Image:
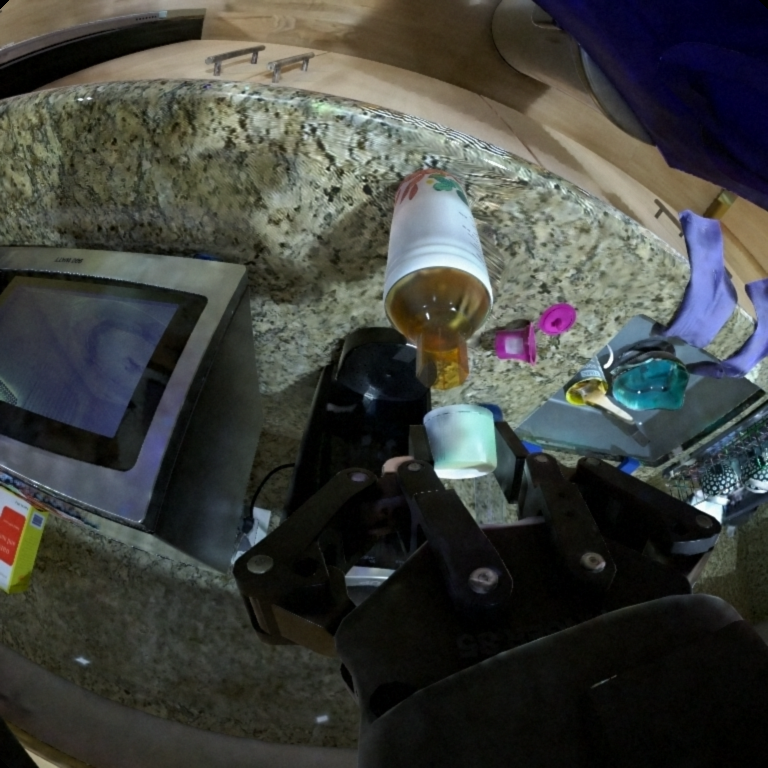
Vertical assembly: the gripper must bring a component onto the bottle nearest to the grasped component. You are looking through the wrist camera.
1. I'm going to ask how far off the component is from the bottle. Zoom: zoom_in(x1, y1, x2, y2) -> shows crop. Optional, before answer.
zoom_in(370, 280, 560, 470)
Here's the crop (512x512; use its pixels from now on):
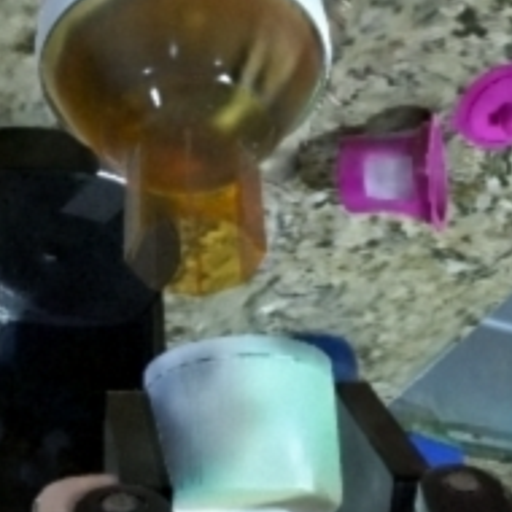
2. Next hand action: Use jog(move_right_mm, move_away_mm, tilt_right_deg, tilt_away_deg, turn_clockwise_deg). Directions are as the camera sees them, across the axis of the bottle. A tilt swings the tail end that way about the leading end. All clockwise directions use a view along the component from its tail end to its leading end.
jog(-6.6, 3.2, 0, -8, 0)
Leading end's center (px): [237, 373]
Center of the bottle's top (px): [195, 256]
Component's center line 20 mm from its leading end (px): [241, 487]
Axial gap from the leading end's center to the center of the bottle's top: 27.5 mm
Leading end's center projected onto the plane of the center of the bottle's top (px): [230, 244]
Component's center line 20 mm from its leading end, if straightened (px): [242, 481]
